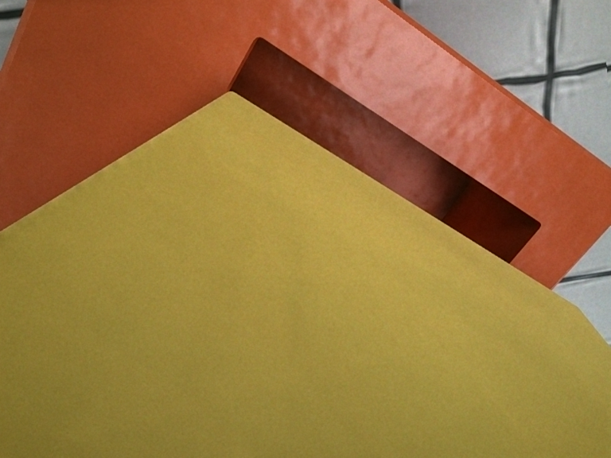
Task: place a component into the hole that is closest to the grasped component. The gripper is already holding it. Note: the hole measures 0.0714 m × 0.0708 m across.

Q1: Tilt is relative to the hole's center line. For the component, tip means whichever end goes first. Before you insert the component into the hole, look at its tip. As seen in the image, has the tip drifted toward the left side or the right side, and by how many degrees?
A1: The right side, 9.0 degrees
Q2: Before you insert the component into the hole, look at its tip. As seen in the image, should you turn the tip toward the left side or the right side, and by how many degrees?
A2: The left side, 9.0 degrees
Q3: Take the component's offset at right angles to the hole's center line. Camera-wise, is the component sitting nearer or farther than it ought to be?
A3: farther
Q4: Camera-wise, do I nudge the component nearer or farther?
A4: nearer
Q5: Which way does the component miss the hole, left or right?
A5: left
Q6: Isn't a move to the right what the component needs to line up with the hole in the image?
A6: Yes
